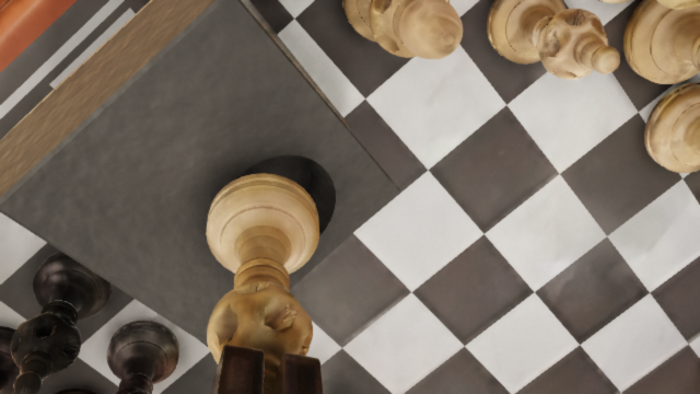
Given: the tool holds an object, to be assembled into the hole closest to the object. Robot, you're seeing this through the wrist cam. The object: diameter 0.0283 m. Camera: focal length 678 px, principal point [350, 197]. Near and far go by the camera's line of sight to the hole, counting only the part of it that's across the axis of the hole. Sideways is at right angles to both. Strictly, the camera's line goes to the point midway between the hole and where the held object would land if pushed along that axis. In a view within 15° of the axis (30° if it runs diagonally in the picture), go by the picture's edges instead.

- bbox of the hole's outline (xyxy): [219, 155, 335, 261]
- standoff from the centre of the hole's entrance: 9.1 mm
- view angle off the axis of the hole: 37°
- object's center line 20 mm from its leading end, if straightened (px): [290, 262]
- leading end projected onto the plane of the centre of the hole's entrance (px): [253, 202]
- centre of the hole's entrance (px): [279, 210]
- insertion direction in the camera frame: [-0.41, -0.48, 0.77]
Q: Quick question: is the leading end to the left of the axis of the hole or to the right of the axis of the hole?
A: left
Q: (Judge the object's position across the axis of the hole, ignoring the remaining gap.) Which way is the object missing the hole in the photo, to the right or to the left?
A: It's missing it to the left.
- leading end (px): [263, 219]
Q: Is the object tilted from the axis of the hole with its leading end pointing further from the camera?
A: yes
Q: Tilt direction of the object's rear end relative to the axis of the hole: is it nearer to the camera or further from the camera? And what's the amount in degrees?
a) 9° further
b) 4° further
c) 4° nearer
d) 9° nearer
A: d
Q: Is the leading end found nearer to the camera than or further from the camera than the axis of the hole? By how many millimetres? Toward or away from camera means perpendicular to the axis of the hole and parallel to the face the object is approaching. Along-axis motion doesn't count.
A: 6.9 mm nearer
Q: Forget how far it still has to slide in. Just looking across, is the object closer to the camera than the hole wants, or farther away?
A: closer
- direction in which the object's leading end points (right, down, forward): [-0.09, -0.50, 0.86]
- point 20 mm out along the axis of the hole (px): [305, 249]
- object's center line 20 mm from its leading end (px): [262, 265]
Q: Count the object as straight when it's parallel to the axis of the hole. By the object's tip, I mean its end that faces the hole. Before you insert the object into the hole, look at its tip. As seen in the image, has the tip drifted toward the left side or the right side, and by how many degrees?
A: The right side, 17 degrees
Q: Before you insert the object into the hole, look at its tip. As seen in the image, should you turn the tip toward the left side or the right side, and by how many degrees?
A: The left side, 17 degrees
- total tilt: 19°
